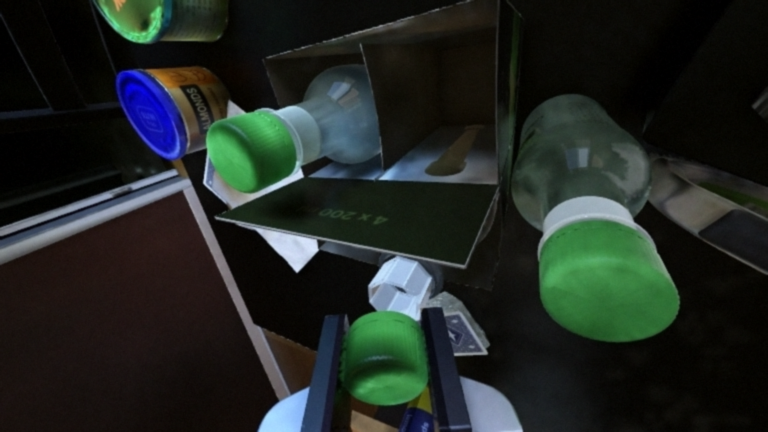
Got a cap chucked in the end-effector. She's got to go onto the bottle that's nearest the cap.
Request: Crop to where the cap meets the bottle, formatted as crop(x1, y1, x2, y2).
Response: crop(280, 240, 450, 410)
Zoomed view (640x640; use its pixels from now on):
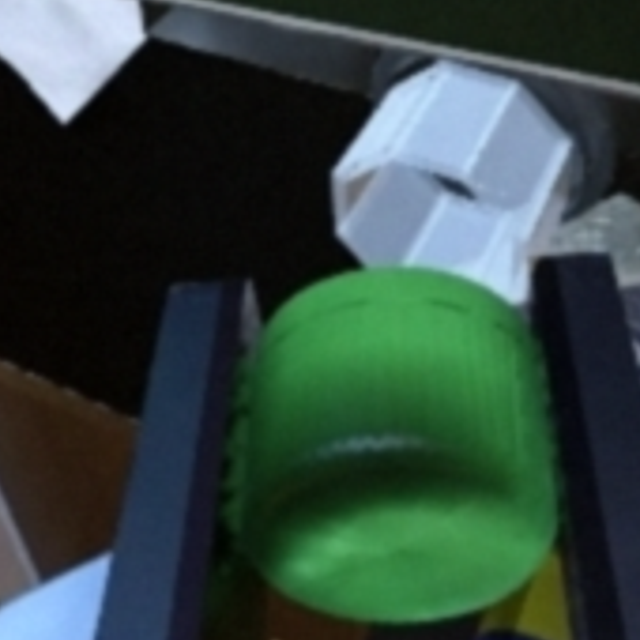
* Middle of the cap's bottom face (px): (396, 360)
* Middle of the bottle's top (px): (426, 236)
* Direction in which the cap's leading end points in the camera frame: [-0.01, -0.51, 0.86]
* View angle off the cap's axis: 54 degrees
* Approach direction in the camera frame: [0.43, -0.47, 0.77]
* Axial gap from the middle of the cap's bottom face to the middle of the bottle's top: 5.8 mm
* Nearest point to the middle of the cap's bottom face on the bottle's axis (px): (399, 283)
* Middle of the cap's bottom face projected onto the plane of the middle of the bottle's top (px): (421, 312)
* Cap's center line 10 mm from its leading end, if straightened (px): (346, 453)

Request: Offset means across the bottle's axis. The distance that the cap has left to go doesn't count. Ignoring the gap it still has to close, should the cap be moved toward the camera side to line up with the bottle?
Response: Yes

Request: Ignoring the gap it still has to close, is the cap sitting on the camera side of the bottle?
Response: No

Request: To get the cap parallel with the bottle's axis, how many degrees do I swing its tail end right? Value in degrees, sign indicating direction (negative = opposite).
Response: -25

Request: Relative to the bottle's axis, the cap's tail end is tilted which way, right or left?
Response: Right

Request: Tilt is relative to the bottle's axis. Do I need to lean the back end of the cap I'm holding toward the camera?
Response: No.

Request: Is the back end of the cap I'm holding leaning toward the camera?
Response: Yes.
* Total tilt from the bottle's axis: 26 degrees
